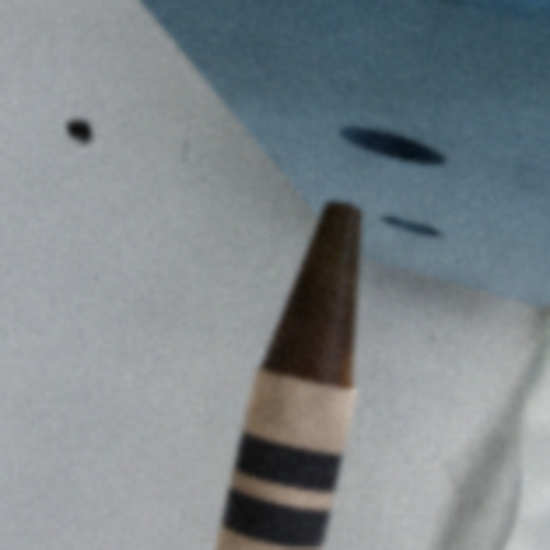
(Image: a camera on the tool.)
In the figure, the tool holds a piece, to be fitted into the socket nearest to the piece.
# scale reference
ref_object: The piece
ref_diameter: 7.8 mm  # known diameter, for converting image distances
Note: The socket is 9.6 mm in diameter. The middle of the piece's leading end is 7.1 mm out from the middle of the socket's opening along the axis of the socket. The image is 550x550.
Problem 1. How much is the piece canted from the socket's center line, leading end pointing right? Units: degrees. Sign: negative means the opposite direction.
-4

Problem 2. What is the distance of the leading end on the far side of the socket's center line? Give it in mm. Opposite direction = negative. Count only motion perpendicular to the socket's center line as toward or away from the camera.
-8.1
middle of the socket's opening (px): (392, 146)
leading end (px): (344, 204)
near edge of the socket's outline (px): (396, 135)
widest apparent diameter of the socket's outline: 111 px
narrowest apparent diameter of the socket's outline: 23 px
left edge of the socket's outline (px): (338, 131)
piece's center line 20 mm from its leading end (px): (288, 462)
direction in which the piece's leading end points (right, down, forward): [0.22, -0.97, 0.13]
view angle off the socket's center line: 78°
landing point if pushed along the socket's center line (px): (370, 118)
